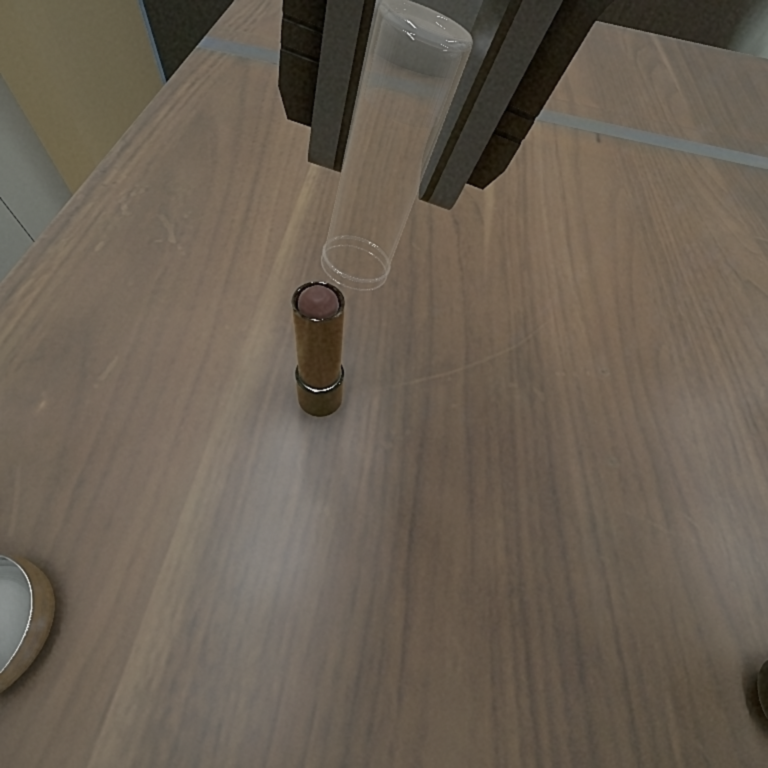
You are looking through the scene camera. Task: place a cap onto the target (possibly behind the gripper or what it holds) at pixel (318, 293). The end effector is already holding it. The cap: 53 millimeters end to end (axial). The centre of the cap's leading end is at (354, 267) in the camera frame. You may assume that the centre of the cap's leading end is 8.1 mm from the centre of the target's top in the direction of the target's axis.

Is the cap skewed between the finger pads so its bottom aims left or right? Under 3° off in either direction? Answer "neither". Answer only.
neither
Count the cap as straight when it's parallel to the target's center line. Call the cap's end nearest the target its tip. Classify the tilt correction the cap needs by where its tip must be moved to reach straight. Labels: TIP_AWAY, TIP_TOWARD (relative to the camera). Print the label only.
TIP_AWAY
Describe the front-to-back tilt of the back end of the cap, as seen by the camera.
Leaning away from the camera
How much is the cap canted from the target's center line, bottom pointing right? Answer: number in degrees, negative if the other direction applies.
-10
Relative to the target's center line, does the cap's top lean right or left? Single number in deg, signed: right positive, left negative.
10
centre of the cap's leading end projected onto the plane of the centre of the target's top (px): (352, 288)
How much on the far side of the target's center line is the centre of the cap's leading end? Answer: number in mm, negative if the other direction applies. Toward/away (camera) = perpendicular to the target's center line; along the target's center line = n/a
2.5
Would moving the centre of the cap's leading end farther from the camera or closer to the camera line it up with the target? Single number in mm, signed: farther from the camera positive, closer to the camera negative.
-2.5
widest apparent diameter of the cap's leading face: 68 px
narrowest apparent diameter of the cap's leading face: 41 px
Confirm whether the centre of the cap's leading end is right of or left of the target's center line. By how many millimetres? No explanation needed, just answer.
right, 9.6 mm
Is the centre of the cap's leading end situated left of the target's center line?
no
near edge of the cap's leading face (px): (355, 290)
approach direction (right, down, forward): [-0.12, 0.50, 0.86]
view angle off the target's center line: 42°
